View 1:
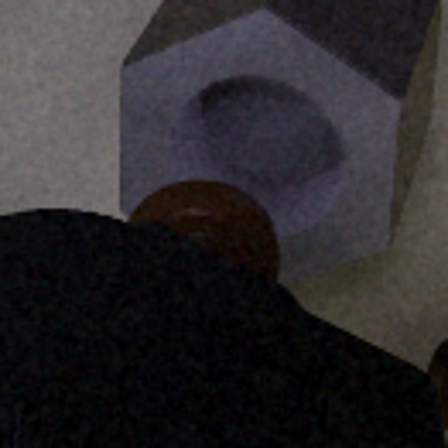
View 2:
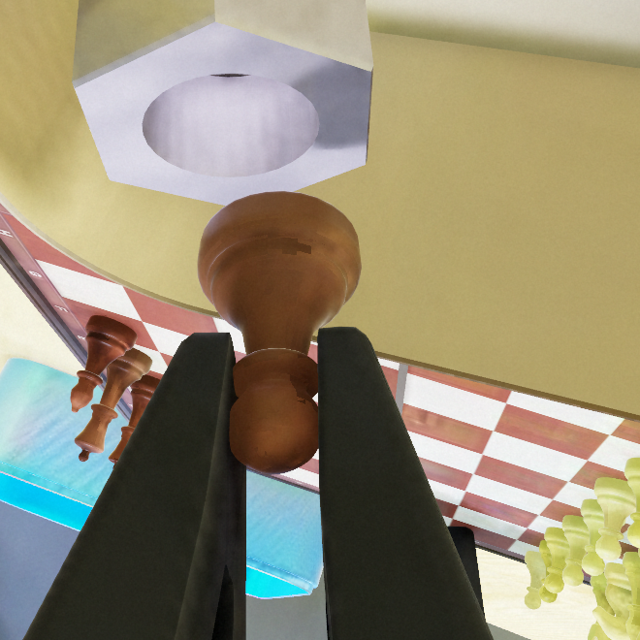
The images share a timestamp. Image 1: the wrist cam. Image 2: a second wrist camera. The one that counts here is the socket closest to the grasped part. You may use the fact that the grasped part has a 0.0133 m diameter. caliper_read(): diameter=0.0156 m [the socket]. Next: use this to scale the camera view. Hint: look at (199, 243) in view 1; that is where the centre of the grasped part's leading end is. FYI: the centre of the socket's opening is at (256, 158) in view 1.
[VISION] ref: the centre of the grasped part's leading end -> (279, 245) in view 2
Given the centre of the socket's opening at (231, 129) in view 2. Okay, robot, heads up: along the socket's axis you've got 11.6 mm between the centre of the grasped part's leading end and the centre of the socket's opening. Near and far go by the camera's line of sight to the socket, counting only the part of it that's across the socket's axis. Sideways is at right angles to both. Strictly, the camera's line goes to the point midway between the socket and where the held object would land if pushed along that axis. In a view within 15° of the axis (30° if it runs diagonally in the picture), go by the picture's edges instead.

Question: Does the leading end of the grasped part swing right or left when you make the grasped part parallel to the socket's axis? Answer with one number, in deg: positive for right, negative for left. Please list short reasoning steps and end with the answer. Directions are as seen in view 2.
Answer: Leading end at (279, 245)
20 mm back along its center line: (278, 462)
If it were straight, that would be at (293, 490)
The difference has a component of 14.2 px left
At about 14.42 px/mm, that's 14.2 / 14.42 = 1.0 mm
Its tail end leans asin(1.0 / 20) = 3° that way, so its leading end points right
Answer: -3

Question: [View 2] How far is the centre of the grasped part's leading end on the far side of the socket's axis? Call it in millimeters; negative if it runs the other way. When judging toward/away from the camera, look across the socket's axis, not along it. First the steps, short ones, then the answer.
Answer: View 2: leading end at (279, 245), socket at (231, 129)
View 1: leading end at (199, 243), socket at (256, 158)
Let g be the gap along the axis, d the offset away from view 2's camera, and s the offset to the right in view 2
s ≈ 3.7 mm
In view 2 it looks 9.6 mm out along the axis: 0.81 g + 0.58 d - 0.02 s = 9.6
In view 1 it looks -1.2 mm across the axis (right is positive): -0.98 d - 0.22 s = -1.2
Solving: g = 11.7 mm, d = 0.4 mm
Answer: 0.4

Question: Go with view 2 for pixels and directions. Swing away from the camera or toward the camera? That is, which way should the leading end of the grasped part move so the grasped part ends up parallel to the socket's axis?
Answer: Toward

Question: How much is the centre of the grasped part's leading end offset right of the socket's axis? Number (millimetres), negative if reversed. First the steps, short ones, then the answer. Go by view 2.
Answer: Leading end at (279, 245), socket at (231, 129)
Gap along the axis ≈ 11.6 mm
Pushed straight in, it lands at (273, 131)
Its miss has a component of 41.8 px right
Scale that way ≈ 11.31 px/mm
Offset = 41.8 / 11.31 = 3.7 mm
Answer: 3.7
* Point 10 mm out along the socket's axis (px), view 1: (232, 208)
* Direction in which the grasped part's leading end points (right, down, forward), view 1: [-0.05, -0.58, 0.81]
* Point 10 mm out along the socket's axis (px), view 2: (234, 227)
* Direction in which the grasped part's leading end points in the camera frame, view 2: [-0.04, -0.70, 0.71]
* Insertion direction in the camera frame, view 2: [-0.08, -0.86, 0.51]
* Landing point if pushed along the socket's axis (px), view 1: (228, 184)
